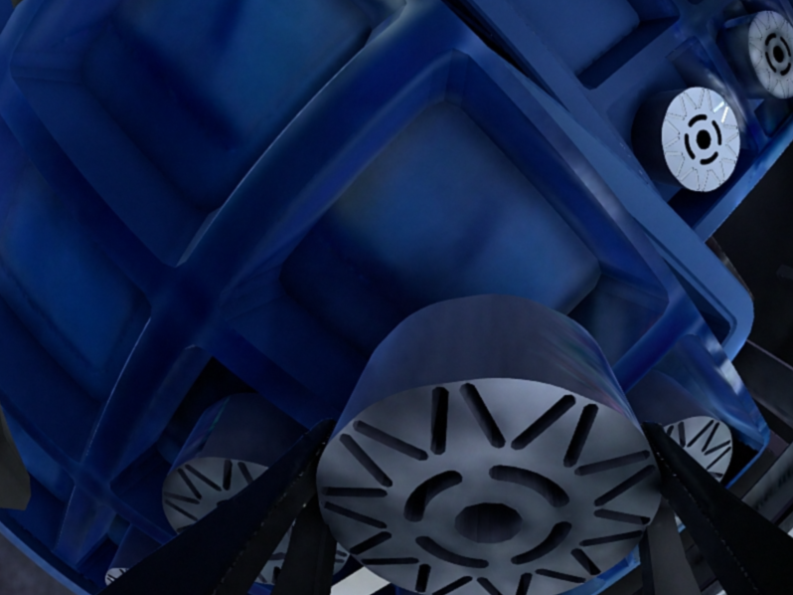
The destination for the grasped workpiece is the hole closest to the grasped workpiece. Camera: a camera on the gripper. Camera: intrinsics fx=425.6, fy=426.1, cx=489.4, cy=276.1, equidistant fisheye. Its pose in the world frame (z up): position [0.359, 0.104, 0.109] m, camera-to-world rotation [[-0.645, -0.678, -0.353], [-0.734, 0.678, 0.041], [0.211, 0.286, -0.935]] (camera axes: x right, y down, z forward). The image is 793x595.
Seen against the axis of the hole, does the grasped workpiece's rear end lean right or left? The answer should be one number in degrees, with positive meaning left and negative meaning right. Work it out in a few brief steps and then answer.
Leading end at (488, 415)
30 mm back along its center line: (488, 489)
If it were straight, that would be at (515, 486)
The difference has a component of 25.9 px left
At about 4.32 px/mm, that's 25.9 / 4.32 = 6.0 mm
Its rear end leans asin(6.0 / 30) = 12° that way, so its leading end points right
Answer: 12
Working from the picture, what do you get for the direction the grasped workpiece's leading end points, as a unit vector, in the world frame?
[-0.13, -0.16, -0.98]
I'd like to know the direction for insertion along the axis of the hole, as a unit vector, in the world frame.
[0.00, 0.00, -1.00]
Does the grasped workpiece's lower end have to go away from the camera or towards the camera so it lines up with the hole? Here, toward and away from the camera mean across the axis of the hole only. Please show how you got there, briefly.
Leading end at (488, 415), hole at (459, 307)
Gap along the axis ≈ 12.3 mm
Pushed straight in, it lands at (480, 393)
Its miss has a component of 87.2 px away from the camera
Scale that way ≈ 2.95 px/mm
Offset = 87.2 / 2.95 = 29.6 mm
Answer: Towards
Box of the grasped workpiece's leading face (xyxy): [362, 294, 615, 501]
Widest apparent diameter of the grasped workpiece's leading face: 253 px
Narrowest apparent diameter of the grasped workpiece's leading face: 206 px
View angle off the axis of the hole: 23°
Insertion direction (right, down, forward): [-0.21, -0.29, 0.93]
